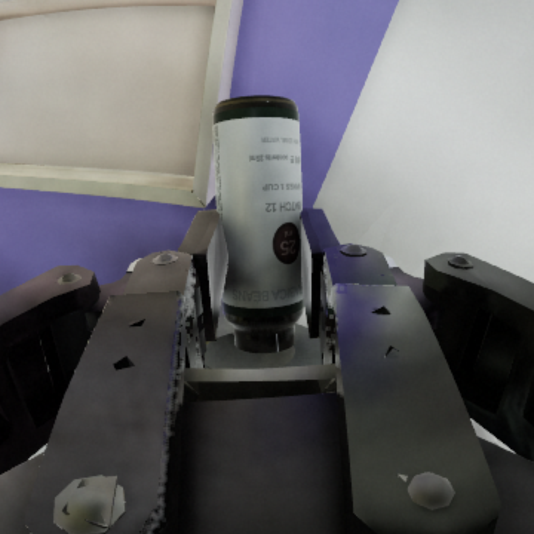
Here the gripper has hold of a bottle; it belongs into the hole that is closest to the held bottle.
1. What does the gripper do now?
Swing the bottle's rear end 6° toward the viewer, pivoting on its leading end. Shift the bottle 5.2 mm to the left and 3.1 mm toward the viewer. Then guide it straight in.
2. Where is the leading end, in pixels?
(264,342)
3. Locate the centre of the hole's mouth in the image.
(247,351)
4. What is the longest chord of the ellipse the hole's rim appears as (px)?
94 px
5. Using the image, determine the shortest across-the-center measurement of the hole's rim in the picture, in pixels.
44 px
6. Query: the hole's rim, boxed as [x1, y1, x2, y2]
[201, 330, 294, 375]
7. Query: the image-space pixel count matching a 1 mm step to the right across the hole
3.4
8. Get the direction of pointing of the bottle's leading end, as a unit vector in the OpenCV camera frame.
[0.04, 0.97, 0.25]
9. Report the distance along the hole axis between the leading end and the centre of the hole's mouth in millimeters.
1.1 mm
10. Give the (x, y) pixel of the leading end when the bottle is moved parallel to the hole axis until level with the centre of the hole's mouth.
(264,345)
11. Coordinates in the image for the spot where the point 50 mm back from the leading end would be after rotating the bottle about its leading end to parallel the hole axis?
(257,173)
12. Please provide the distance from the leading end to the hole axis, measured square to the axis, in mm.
6.0 mm
